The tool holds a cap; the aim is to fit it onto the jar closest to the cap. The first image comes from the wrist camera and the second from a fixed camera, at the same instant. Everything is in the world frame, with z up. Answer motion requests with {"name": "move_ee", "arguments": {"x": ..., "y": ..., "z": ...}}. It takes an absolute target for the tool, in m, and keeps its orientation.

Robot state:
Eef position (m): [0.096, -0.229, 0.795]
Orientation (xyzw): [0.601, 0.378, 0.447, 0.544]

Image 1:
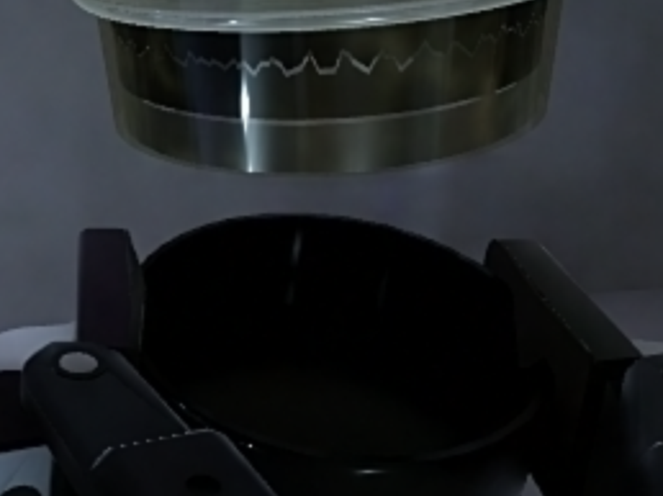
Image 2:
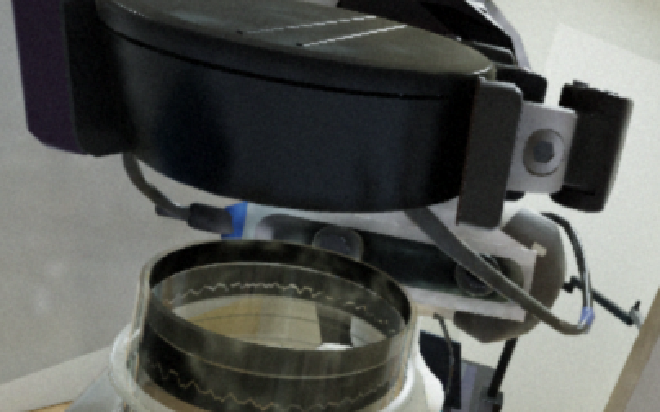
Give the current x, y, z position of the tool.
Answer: [0.096, -0.229, 0.795]
